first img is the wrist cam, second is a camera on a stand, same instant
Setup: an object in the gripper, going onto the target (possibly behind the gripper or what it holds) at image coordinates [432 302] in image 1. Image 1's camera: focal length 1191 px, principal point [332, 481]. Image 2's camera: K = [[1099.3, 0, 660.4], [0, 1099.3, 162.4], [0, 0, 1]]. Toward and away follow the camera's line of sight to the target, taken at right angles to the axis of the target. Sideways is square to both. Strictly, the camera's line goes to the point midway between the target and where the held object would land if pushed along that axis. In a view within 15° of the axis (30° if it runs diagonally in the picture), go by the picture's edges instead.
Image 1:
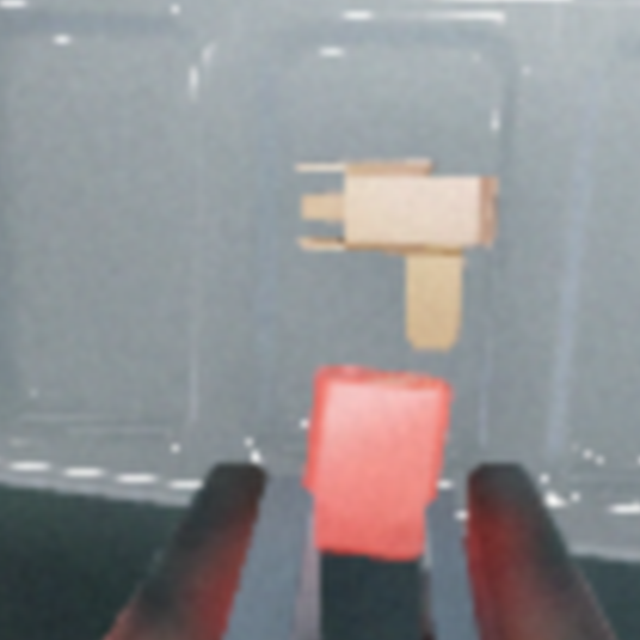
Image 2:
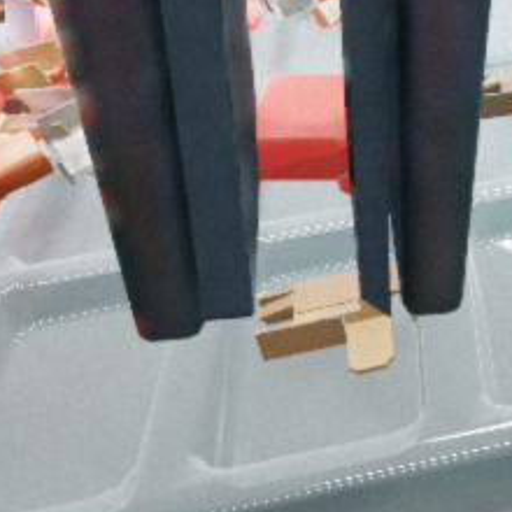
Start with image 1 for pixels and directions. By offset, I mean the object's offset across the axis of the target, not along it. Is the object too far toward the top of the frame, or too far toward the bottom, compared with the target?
Too far toward the bottom
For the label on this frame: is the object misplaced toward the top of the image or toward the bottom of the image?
Bottom
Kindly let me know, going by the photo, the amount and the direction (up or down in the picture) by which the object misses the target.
Down, 5.8 mm
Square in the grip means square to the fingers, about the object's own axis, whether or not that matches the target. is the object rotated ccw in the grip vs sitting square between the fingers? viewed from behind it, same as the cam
no
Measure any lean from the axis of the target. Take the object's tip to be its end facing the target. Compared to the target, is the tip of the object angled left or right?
Left.
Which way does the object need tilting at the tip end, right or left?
Right
